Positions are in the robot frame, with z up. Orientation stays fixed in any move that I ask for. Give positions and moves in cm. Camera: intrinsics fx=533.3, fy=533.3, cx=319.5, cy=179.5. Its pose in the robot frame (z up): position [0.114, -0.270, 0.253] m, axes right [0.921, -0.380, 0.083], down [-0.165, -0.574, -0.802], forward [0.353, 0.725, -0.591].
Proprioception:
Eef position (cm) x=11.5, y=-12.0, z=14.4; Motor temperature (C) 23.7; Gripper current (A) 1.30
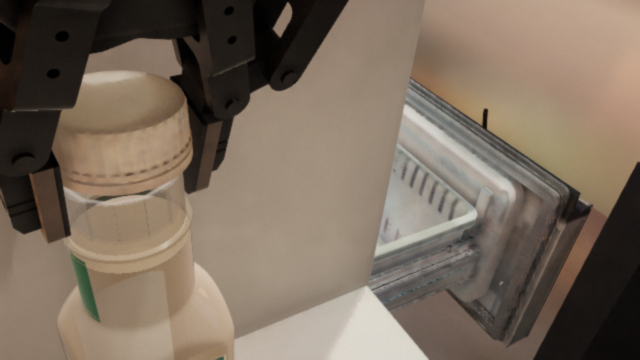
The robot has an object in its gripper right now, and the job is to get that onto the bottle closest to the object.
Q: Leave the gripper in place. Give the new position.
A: x=11.5, y=-12.0, z=14.4
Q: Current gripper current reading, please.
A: 1.30 A
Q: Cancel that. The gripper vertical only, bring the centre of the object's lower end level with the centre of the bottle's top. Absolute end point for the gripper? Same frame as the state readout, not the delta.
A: x=11.5, y=-12.0, z=13.6
